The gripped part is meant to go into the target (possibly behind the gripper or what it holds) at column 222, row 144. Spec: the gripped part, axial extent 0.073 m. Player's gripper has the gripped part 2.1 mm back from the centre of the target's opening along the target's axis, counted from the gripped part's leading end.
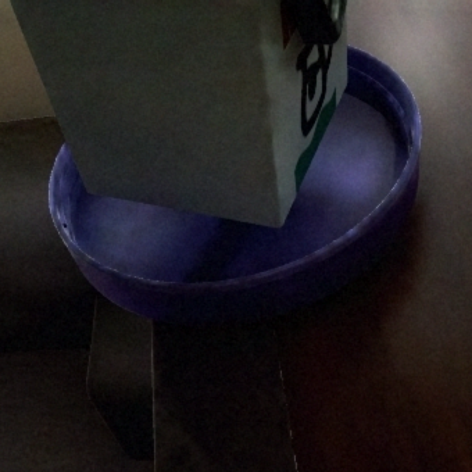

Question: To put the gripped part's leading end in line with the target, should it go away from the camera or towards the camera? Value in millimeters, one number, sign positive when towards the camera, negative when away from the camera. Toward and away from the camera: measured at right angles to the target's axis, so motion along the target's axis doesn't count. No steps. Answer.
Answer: 0

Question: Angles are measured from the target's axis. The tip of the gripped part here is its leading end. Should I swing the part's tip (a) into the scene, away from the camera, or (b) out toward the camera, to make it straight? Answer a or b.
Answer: b

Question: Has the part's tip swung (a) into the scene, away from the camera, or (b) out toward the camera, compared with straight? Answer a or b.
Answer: a

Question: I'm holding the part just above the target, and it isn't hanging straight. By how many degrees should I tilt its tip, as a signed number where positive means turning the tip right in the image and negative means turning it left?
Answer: 2.6°

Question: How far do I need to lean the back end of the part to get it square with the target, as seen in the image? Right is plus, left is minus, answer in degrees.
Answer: -2.6°

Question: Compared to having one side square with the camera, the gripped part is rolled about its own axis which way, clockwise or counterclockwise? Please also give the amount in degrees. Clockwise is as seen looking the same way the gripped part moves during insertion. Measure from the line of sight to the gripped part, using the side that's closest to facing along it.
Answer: 29.4° clockwise

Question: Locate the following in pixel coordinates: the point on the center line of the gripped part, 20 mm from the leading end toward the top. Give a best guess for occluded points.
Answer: (204, 73)

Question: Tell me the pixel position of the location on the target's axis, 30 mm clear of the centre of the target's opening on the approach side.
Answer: (195, 43)

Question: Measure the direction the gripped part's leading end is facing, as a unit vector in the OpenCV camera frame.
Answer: [0.24, 0.62, 0.75]

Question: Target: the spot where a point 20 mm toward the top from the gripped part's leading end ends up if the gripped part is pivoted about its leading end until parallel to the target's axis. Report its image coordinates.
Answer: (200, 73)

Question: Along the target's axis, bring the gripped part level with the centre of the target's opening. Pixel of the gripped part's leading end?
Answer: (219, 145)

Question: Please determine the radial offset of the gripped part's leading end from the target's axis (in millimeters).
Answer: 1
